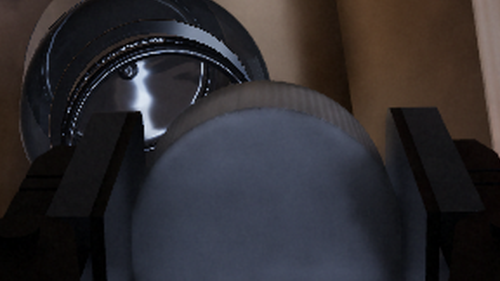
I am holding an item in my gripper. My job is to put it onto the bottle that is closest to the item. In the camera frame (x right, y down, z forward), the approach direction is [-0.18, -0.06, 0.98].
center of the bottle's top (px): (167, 146)
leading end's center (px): (265, 201)
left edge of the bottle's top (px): (61, 151)
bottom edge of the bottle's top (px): (168, 249)
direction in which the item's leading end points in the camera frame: [0.02, -0.09, 1.00]
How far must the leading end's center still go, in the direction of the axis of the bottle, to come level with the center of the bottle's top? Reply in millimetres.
Can't tell exactly from nearly end-on: about 0 to 15 mm. A look from the side would help.
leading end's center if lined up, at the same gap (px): (177, 165)
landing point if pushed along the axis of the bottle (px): (249, 181)
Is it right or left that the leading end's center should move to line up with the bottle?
left
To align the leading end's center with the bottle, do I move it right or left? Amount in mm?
left, 13.1 mm
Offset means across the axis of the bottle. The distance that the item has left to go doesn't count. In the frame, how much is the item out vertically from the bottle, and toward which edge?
6.1 mm, toward the bottom edge
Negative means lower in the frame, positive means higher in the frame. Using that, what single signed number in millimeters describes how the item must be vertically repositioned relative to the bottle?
+6.1 mm
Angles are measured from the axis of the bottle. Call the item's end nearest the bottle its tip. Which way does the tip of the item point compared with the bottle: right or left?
Right
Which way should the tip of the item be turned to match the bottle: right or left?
Left
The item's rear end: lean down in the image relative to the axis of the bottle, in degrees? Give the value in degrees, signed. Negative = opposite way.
1
